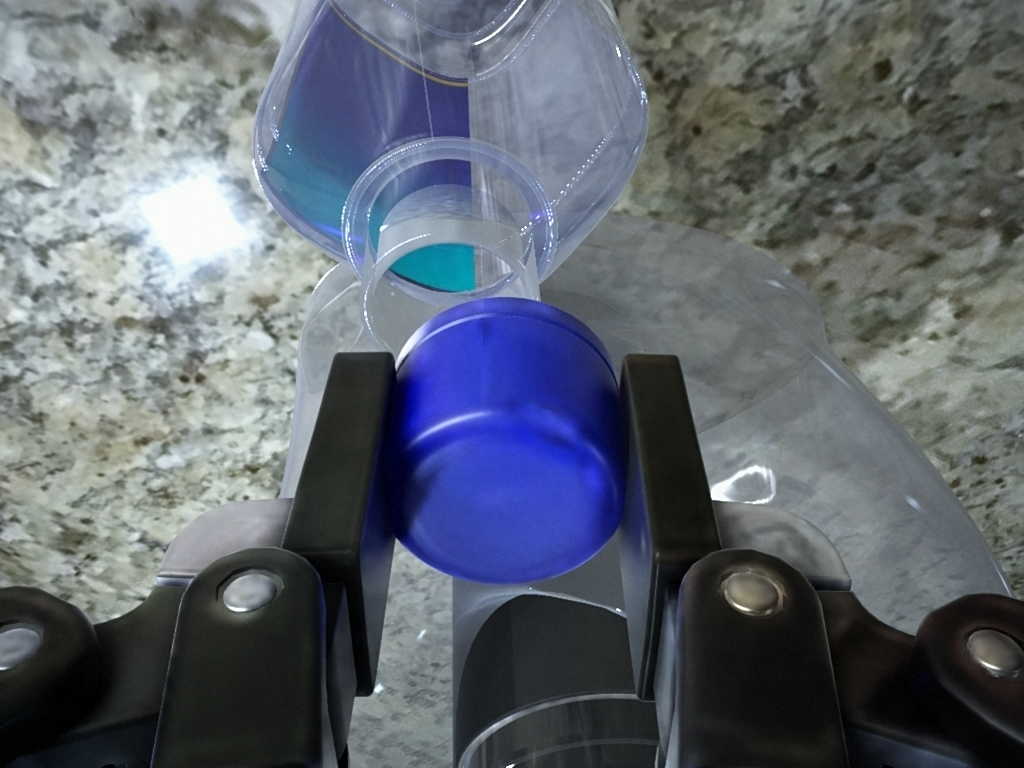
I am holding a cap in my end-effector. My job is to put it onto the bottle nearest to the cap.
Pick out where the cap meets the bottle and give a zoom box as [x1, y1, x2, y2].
[280, 190, 770, 680]
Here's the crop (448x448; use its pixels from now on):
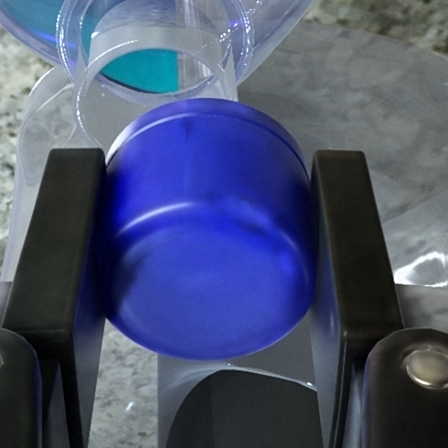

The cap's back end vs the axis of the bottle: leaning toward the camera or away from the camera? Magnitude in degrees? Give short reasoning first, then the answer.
Leading end at [205, 184]
20 mm back along its center line: [204, 275]
If it were straight, that would be at [212, 283]
The difference has a component of 7.6 px toward the camera
At about 5.23 px/mm, that's 7.6 / 5.23 = 1.5 mm
Its back end leans asin(1.5 / 20) = 4° that way, so its leading end points away from the camera
Answer: toward, 4°

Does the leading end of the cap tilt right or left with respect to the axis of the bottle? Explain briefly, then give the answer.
Leading end at [205, 184]
20 mm back along its center line: [204, 275]
If it were straight, that would be at [212, 283]
The difference has a component of 7.7 px left
At about 7.58 px/mm, that's 7.7 / 7.58 = 1.0 mm
Its back end leans asin(1.0 / 20) = 3° that way, so its leading end points right
Answer: right

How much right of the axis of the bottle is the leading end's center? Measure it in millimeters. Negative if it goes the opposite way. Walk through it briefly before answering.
Leading end at [205, 184], bottle at [155, 109]
Gap along the axis ≈ 9.5 mm
Pushed straight on, it lands at [203, 145]
Its miss has a component of 45.9 px right
Scale that way ≈ 6.47 px/mm
Offset = 45.9 / 6.47 = 7.1 mm
Answer: 7.1

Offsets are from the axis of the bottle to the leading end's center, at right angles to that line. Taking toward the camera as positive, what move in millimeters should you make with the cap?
7.2 mm
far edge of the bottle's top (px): [159, 173]
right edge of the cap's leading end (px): [308, 184]
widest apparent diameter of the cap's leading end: 206 px
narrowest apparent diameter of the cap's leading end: 165 px
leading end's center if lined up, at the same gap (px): [155, 148]
